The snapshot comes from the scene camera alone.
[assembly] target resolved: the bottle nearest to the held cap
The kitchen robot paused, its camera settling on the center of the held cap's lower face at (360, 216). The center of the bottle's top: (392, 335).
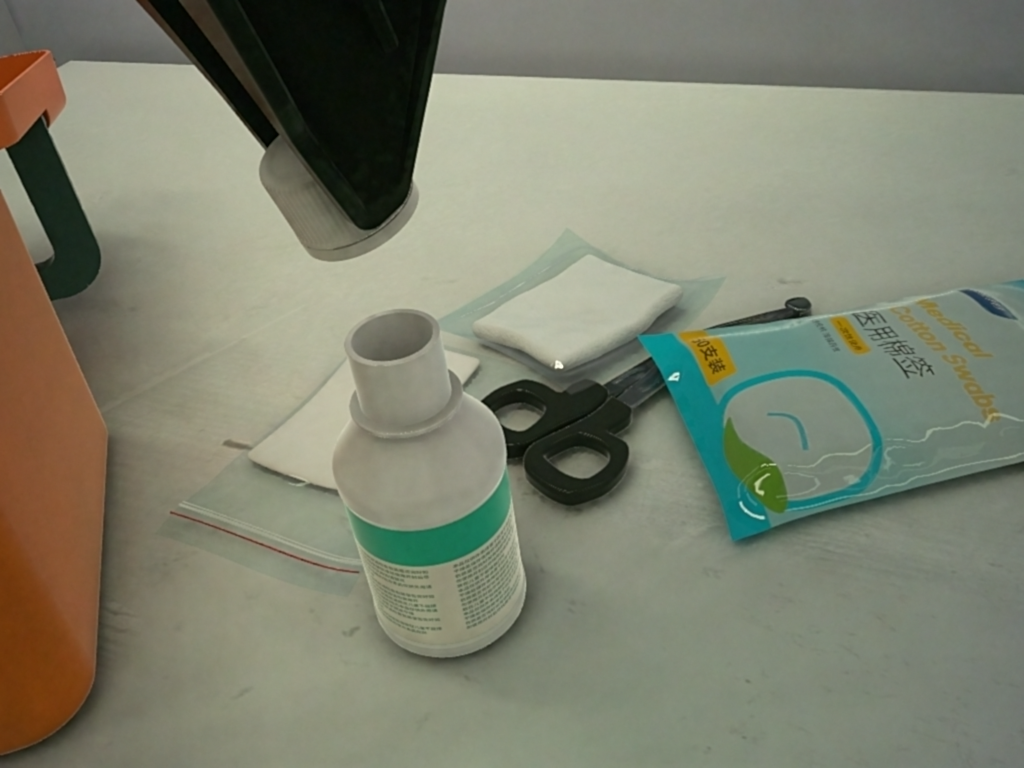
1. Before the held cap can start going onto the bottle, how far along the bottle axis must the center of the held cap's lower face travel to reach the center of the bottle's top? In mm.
30 mm

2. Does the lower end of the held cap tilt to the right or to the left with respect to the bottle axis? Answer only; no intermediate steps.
Right

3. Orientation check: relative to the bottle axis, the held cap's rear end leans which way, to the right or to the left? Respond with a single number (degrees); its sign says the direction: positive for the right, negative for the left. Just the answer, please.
-16

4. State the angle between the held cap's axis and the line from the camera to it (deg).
59°

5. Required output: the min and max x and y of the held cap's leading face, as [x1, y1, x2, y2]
[303, 173, 419, 262]

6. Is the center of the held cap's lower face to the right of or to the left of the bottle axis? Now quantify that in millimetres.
Left, 1 mm

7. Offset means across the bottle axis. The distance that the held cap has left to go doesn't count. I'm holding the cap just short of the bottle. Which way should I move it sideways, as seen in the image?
Right.

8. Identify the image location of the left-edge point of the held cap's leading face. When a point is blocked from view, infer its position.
(303, 243)

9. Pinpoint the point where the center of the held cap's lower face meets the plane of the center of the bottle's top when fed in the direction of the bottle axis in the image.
(387, 329)

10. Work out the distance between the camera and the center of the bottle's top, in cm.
22.5 cm

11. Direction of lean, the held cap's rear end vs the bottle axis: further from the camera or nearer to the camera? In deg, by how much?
Nearer, 6°

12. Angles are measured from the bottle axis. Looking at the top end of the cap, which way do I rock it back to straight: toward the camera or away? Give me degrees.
Away from the camera, 6°

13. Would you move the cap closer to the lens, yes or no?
Yes
